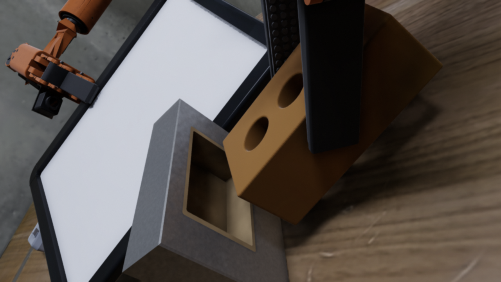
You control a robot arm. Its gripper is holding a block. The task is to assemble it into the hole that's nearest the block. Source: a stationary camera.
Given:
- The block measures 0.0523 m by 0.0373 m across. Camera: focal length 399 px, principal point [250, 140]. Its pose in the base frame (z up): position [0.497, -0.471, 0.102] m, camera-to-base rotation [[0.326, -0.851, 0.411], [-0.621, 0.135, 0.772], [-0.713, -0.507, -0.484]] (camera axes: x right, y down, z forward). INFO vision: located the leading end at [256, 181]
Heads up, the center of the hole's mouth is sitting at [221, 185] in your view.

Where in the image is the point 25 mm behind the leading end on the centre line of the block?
[285, 147]
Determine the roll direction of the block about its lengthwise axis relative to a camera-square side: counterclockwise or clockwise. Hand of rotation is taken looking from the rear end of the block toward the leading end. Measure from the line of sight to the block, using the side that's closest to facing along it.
Counterclockwise
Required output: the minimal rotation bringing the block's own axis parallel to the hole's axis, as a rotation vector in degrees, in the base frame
[4, 3, -14]
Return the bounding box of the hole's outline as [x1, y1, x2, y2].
[186, 130, 252, 246]
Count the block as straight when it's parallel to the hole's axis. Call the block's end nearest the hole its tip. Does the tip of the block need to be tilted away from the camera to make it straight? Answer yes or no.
yes
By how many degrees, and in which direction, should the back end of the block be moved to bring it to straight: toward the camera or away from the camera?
8°, toward the camera
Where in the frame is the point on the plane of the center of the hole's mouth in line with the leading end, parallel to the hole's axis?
[241, 192]
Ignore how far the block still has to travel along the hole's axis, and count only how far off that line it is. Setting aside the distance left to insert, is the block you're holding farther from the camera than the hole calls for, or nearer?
Farther
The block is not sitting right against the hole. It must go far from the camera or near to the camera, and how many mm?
Near to the camera, by 11.8 mm.
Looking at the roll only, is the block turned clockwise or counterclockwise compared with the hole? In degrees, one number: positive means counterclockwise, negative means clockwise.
-1
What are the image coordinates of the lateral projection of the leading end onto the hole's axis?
[236, 173]
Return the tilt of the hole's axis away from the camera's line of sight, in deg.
57
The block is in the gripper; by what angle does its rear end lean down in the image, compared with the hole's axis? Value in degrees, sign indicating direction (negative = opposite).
-12
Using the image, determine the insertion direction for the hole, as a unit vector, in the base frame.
[-0.53, 0.85, 0.00]
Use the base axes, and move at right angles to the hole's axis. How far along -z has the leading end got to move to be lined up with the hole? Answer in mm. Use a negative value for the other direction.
-14.7
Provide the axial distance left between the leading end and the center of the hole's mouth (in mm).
11.4
